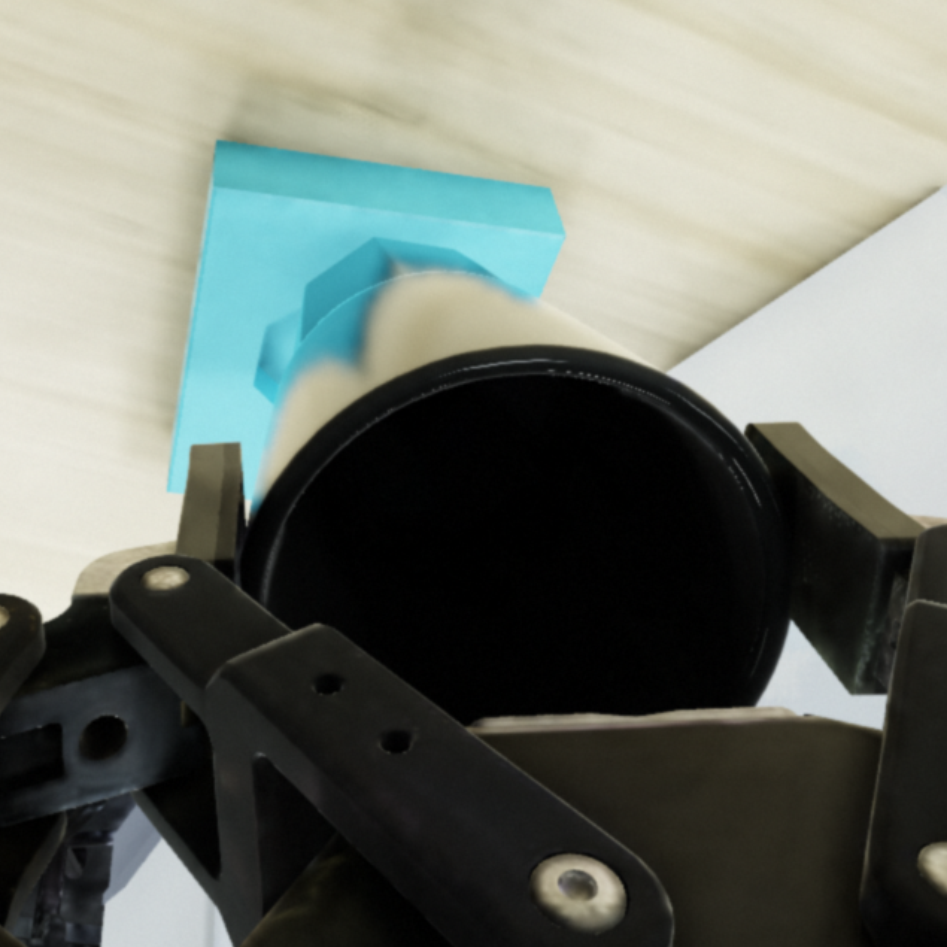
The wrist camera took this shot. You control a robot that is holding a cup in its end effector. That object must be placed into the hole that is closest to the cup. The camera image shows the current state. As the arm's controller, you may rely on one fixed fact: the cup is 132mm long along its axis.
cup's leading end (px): (395, 338)
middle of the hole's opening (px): (355, 367)
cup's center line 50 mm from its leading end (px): (425, 408)
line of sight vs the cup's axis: 18.5°
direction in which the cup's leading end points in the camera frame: [-0.05, -0.29, 0.96]
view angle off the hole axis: 44.0°
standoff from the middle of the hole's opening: 27.3 mm
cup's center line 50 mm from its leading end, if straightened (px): (415, 492)
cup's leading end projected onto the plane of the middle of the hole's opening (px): (386, 270)
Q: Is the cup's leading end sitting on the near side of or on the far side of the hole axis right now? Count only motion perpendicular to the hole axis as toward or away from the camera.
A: near side
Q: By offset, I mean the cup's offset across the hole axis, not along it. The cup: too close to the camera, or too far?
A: Too close
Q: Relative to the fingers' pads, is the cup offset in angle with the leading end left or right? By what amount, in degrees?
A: left, 0.9°
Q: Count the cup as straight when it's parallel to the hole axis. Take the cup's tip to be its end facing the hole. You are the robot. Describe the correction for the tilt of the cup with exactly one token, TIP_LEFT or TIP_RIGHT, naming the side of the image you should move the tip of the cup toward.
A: TIP_RIGHT
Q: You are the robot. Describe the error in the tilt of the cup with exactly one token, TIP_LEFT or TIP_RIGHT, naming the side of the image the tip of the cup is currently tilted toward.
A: TIP_LEFT
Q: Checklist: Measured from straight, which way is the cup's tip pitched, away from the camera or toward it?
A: The tip is pitched 25.0° away from the camera.
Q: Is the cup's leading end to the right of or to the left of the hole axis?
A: right
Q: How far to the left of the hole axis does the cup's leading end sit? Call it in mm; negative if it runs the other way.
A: -11.6
